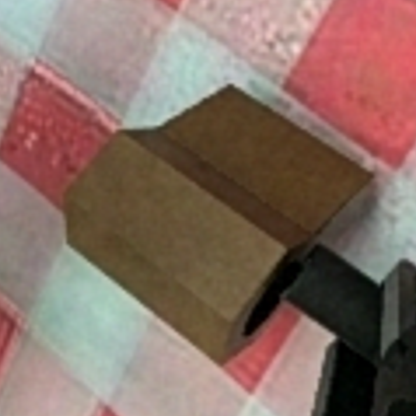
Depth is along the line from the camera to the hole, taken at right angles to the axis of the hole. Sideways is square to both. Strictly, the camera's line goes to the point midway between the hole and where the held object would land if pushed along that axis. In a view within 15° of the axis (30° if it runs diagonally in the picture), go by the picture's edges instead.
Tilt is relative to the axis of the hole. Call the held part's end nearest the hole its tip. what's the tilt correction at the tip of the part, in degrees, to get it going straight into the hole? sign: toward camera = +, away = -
-16°

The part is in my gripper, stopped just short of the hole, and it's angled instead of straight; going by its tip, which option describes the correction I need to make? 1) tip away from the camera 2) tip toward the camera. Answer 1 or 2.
1

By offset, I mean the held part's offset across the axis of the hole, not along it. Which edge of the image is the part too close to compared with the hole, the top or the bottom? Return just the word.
top

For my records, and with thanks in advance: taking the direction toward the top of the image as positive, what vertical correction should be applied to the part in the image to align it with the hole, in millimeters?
-9 mm

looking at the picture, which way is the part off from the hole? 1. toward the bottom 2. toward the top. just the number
2
